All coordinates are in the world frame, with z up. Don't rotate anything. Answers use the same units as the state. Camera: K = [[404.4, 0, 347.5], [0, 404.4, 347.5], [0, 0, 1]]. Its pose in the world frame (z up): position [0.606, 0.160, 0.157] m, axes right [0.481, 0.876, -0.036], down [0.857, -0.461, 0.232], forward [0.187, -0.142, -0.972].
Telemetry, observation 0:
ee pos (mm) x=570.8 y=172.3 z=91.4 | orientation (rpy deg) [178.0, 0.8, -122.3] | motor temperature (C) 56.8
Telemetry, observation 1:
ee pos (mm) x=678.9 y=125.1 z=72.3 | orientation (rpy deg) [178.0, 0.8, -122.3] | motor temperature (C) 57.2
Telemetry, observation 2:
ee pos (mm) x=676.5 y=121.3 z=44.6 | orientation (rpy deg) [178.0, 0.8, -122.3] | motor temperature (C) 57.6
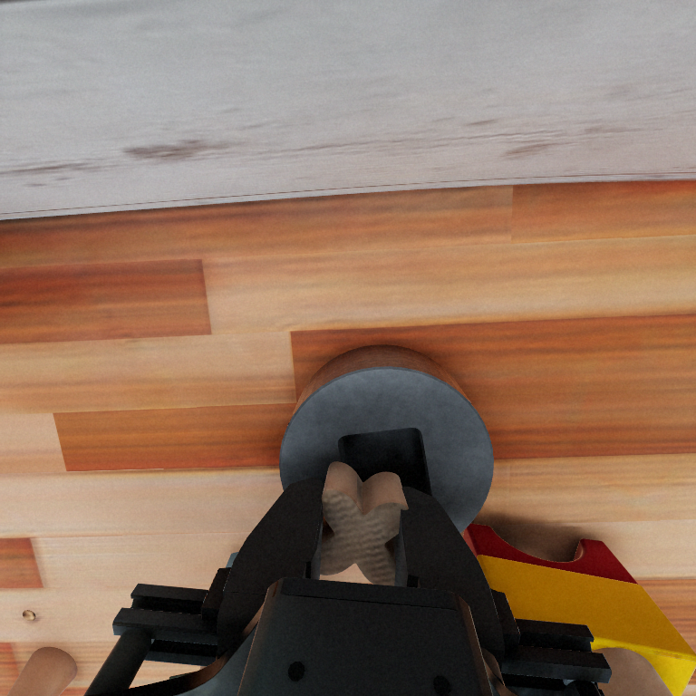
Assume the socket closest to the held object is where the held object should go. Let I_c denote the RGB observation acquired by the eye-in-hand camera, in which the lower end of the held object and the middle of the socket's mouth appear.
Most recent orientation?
[178.0, 0.8, -122.3]
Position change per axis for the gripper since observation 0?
x=105.7 y=-51.0 z=-46.8
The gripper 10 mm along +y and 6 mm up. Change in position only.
x=0.0 y=10.0 z=6.0
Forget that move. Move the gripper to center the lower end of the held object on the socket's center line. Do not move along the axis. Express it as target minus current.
x=-5.4 y=12.8 z=0.0
